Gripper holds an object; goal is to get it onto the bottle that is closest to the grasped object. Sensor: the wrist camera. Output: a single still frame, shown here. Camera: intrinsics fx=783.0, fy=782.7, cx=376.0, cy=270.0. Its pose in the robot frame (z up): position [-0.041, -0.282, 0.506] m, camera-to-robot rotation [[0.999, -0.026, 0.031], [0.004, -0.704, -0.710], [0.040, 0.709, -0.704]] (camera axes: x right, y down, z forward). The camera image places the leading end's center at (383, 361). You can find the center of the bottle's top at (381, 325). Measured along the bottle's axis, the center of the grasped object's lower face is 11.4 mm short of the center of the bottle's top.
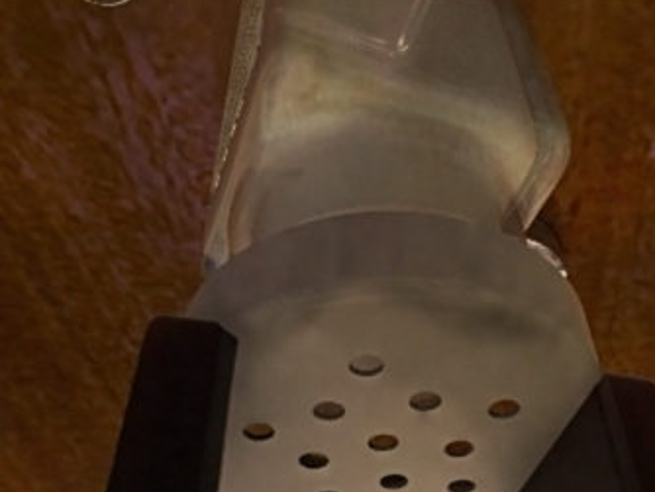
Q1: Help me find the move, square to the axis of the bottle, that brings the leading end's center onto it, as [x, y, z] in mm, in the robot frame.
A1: [0.4, -7.8, 0.0]
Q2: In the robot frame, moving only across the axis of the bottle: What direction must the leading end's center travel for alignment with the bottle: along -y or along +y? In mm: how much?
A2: -y, 8 mm
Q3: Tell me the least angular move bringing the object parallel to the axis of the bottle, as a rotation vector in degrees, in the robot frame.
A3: [0, 1, 0]
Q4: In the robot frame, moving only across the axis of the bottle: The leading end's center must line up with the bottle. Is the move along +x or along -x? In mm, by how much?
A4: 0 mm
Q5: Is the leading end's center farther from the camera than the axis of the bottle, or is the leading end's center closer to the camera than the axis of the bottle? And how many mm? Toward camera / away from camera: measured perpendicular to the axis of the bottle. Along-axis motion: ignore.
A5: Closer, 8 mm
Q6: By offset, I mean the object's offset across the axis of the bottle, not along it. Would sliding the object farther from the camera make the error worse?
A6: No
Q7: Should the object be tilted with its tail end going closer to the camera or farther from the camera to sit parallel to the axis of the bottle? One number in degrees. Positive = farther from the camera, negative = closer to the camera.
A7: 0
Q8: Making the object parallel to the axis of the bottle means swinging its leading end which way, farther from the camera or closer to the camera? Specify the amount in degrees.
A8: 0°
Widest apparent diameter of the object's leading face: 408 px
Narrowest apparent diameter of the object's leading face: 256 px
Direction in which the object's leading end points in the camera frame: [-0.03, -0.71, 0.70]
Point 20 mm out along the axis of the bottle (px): (390, 477)
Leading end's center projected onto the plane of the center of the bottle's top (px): (378, 280)
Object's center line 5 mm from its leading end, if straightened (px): (386, 402)
